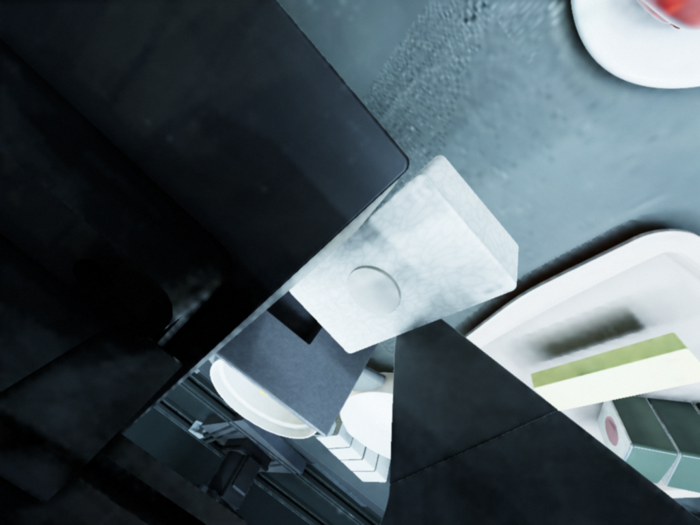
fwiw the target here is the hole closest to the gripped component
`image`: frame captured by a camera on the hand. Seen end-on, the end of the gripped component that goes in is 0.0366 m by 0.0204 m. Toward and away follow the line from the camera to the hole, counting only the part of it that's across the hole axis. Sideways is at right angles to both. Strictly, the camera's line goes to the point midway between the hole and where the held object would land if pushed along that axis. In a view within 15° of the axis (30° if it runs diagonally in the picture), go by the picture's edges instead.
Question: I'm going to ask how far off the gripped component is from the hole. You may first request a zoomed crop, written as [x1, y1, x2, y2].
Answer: [80, 90, 490, 500]
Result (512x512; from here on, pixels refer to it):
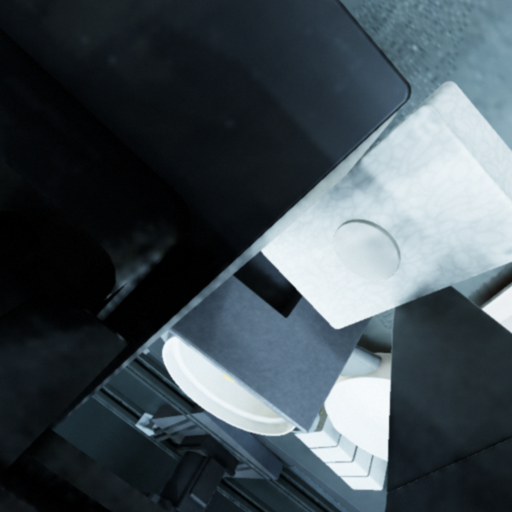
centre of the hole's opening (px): x=267, y=270
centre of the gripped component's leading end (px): x=313, y=271
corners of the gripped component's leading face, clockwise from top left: x=258, y=249, x=294, y=217, x=360, y=289, x=334, y=331
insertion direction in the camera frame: [-0.43, 0.31, 0.85]
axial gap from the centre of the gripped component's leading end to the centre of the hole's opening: 33 mm
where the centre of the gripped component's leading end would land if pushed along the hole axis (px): x=284, y=285
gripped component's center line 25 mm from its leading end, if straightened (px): x=345, y=255
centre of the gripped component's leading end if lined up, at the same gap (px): x=292, y=252

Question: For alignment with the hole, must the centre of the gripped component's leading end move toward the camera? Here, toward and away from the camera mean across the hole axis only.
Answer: yes

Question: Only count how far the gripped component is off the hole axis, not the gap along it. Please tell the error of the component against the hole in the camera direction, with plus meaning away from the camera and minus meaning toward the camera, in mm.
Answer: +3 mm

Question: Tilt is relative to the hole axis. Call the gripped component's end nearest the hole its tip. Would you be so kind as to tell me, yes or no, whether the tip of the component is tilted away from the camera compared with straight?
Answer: No

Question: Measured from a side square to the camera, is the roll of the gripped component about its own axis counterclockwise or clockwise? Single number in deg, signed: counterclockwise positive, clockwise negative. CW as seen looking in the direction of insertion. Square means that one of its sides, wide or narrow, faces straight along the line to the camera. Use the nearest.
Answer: +15

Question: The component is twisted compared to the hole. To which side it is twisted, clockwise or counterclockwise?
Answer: Clockwise

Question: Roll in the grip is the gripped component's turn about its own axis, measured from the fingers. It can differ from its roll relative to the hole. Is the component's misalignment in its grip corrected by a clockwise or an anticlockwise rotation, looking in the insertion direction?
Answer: Anticlockwise

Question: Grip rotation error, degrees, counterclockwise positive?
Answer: -5°
